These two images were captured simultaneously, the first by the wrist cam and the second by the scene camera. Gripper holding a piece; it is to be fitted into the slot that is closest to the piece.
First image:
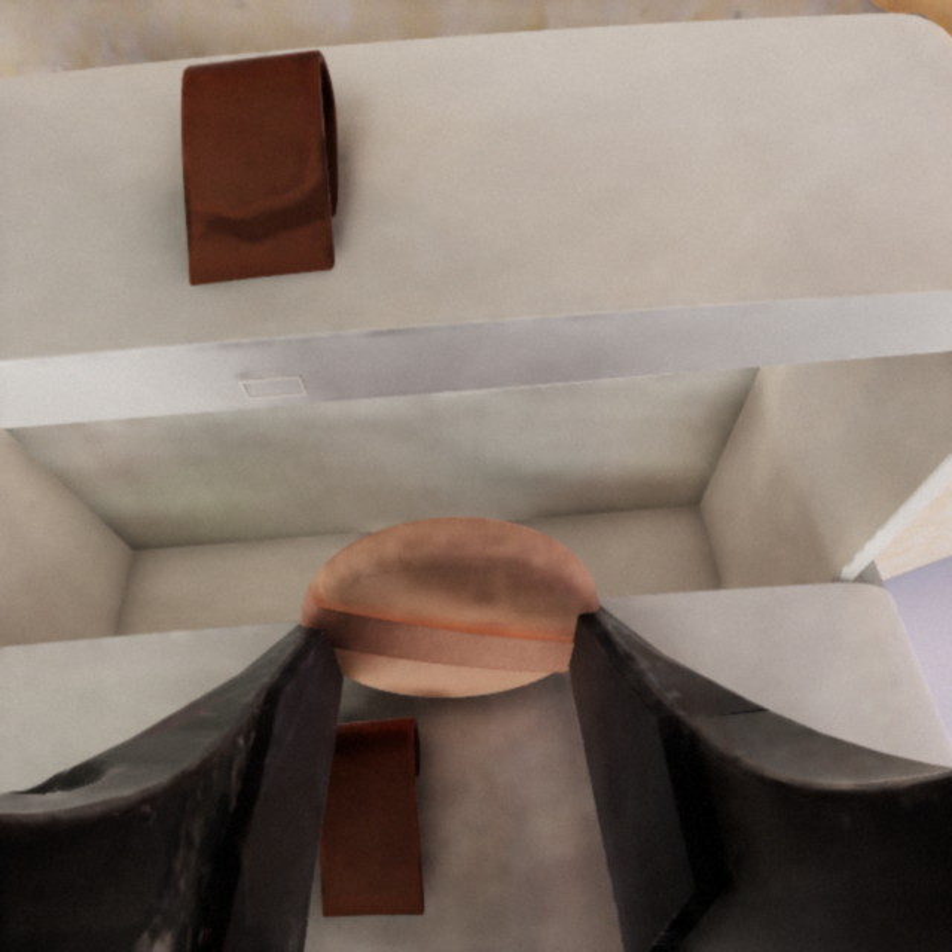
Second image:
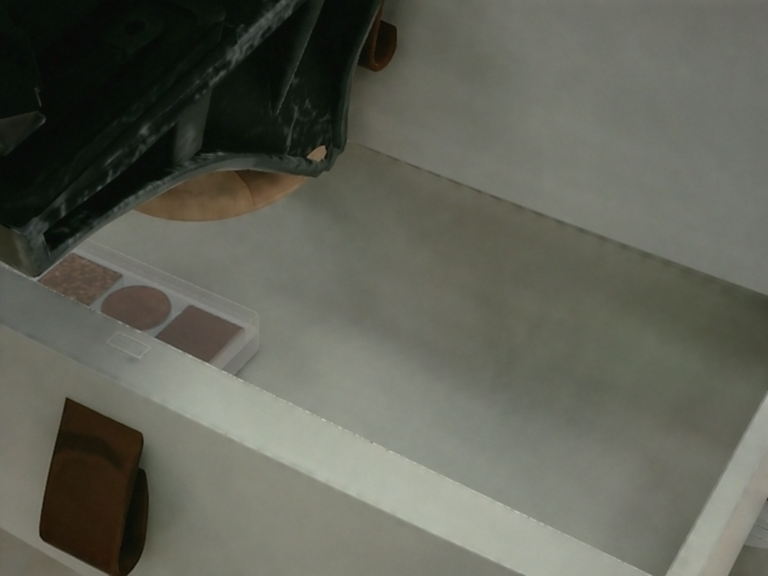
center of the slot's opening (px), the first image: (343, 535)
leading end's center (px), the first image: (453, 599)
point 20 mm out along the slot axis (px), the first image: (339, 630)
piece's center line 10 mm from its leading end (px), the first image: (454, 643)
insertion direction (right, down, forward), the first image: [-0.06, -0.84, 0.53]
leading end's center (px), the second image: (209, 137)
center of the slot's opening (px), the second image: (261, 229)
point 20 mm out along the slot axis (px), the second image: (260, 157)
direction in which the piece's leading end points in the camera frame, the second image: [0.03, 0.66, 0.75]
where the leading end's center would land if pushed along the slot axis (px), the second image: (210, 178)
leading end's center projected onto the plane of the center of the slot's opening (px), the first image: (450, 547)
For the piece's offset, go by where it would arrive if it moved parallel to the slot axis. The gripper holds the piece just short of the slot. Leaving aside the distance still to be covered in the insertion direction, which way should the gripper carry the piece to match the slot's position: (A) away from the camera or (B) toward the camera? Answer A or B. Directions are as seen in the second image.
B
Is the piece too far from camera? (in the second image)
Yes
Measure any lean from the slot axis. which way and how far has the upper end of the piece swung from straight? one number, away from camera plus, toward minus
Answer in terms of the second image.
-8°
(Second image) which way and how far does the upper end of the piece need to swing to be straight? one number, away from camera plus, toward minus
+8°
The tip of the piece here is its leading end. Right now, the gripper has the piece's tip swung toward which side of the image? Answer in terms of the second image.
Right
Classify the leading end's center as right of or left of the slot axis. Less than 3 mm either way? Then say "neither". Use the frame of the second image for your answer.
left
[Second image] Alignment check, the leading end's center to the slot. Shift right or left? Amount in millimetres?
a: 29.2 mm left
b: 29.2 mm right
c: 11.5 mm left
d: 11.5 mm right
d
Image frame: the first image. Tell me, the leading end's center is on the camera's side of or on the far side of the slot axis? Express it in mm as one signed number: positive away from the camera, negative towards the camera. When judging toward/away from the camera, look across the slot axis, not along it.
6.2
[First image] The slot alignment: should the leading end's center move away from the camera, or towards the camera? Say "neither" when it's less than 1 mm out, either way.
towards
